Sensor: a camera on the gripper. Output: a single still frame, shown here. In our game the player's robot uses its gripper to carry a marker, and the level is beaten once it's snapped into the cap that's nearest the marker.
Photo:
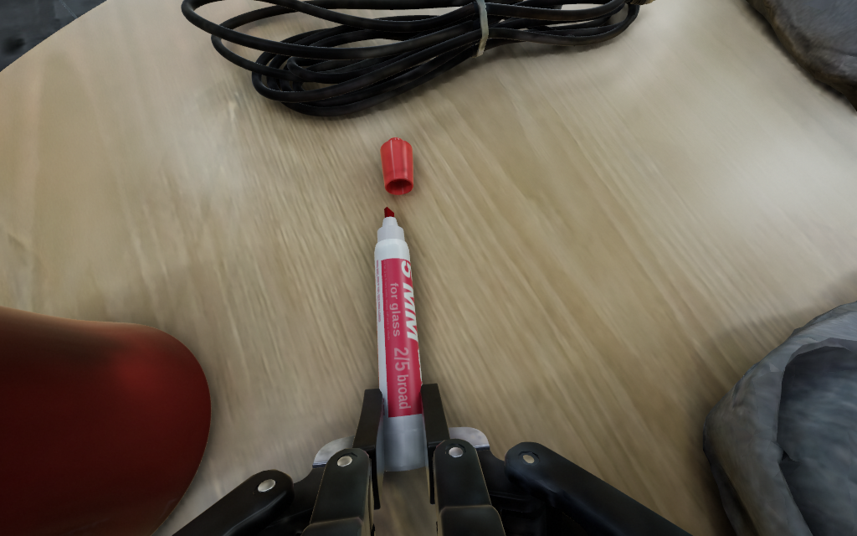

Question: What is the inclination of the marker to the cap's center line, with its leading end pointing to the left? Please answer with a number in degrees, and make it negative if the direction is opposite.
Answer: 0.2

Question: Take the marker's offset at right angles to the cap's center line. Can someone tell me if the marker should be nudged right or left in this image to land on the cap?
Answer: It should be nudged right.

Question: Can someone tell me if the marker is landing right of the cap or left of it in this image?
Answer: It's landing left of it.

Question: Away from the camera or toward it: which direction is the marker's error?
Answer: Toward the camera.

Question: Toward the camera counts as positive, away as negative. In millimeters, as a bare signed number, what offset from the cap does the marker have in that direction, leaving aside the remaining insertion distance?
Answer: 2
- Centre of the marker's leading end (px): (387, 208)
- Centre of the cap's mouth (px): (399, 187)
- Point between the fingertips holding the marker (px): (403, 409)
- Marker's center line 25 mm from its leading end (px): (390, 253)
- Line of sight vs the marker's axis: 57.5°
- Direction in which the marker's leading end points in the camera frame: [-0.10, -0.92, 0.37]
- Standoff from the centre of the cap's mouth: 14 mm
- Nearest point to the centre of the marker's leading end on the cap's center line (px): (400, 209)
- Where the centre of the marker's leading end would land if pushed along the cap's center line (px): (386, 185)
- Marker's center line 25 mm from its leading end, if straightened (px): (390, 254)
